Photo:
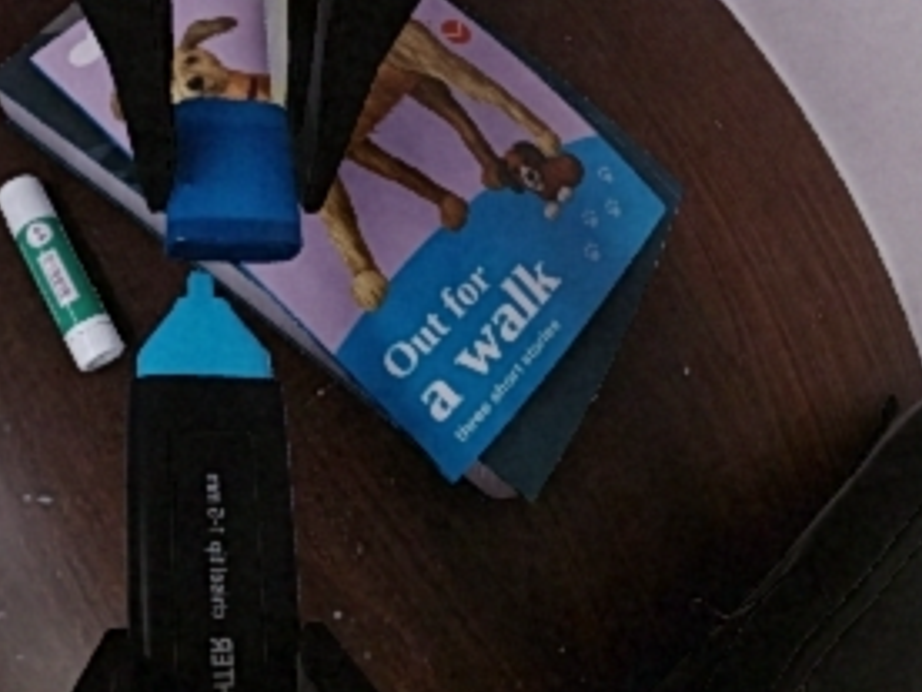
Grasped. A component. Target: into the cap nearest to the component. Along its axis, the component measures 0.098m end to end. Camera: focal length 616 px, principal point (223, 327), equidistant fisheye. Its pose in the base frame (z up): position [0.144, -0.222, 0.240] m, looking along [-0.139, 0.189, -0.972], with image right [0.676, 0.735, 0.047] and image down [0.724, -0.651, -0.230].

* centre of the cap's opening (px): (234, 251)
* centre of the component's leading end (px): (200, 272)
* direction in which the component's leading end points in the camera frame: [-0.05, -0.86, 0.50]
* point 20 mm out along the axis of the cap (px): (238, 351)
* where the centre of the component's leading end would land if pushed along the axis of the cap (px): (200, 252)
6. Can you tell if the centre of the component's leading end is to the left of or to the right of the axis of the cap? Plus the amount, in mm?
6.7 mm left
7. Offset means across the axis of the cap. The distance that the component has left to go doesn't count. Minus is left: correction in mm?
6.7 mm
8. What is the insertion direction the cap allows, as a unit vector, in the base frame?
[-0.76, 0.65, 0.02]
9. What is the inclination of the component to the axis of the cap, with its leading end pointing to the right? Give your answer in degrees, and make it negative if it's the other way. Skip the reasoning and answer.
-1
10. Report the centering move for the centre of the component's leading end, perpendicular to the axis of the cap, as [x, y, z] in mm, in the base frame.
[4.4, 5.1, 0.4]
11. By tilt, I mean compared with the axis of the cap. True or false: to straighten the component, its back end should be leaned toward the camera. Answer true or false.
false
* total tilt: 18°
